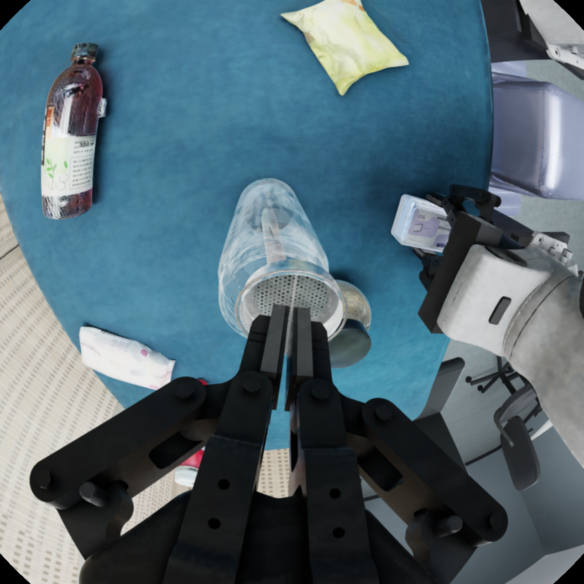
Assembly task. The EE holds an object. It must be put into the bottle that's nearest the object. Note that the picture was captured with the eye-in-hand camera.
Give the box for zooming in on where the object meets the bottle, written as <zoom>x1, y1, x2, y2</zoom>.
<zoom>160, 180, 410, 430</zoom>
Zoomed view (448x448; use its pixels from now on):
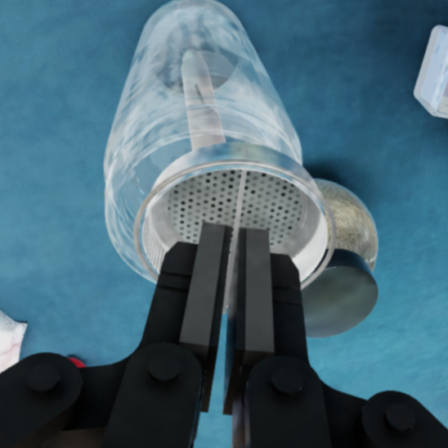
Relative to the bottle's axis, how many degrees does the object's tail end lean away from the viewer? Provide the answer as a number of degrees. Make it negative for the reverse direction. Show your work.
If it were straight, the object would be seen about 35° from end-on
It's seen about 40° from end-on
Its tail end leans 40 - 35 = 5° away from the viewer, so its leading end points toward the viewer
Final answer: 5
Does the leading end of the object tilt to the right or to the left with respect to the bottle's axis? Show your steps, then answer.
Leading end at (234, 209)
10 mm back along its center line: (235, 235)
If it were straight, that would be at (238, 232)
The difference has a component of 4.1 px to the left
At about 3.94 px/mm, that's 4.1 / 3.94 = 1.0 mm
Its tail end leans asin(1.0 / 10) = 6° that way, so its leading end points to the right
Final answer: Right
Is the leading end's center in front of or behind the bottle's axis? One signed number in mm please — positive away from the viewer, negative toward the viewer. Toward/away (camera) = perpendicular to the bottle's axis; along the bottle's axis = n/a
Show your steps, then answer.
Leading end at (234, 209), bottle at (208, 220)
Gap along the axis ≈ 5.1 mm
Pushed straight in, it lands at (233, 199)
Its miss has a component of 17.9 px toward the viewer
Scale that way ≈ 2.92 px/mm
Offset = 17.9 / 2.92 = 6.1 mm
Final answer: -6.1
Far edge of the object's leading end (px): (241, 265)
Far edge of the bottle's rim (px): (219, 288)
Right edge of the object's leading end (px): (316, 204)
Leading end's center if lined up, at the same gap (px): (209, 231)
